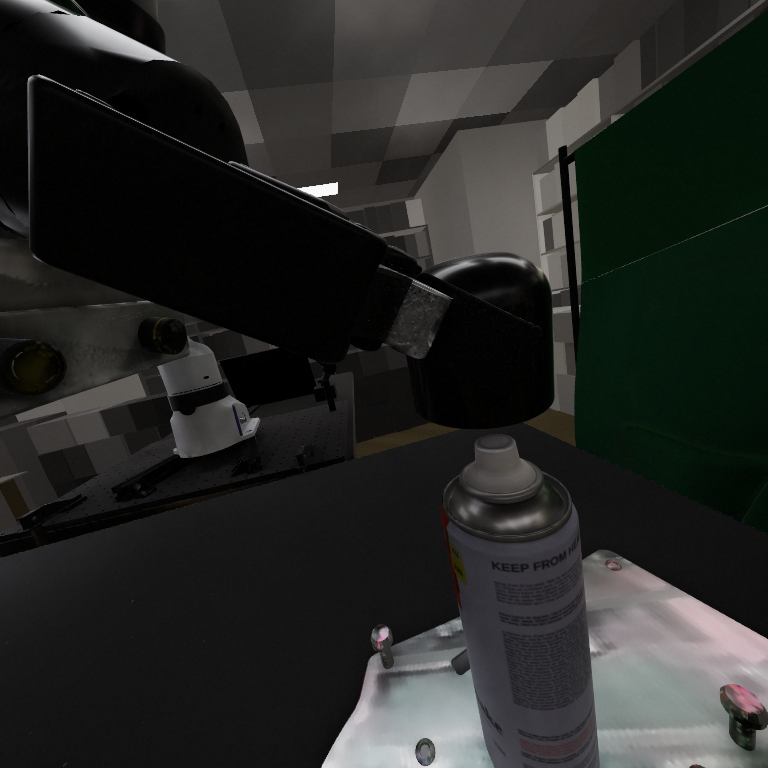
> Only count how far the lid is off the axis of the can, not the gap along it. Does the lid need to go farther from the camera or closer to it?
Closer to the camera, by 4.8 mm.
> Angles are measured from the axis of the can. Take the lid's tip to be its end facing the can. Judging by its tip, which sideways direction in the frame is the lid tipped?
Left
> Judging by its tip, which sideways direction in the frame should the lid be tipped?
Right
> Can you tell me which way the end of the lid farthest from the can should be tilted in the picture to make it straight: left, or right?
Left
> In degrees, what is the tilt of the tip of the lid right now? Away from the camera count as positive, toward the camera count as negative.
+8°
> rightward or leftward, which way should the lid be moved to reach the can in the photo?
rightward
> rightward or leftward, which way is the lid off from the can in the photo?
leftward
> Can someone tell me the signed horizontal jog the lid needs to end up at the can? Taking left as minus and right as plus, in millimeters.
+3.1 mm
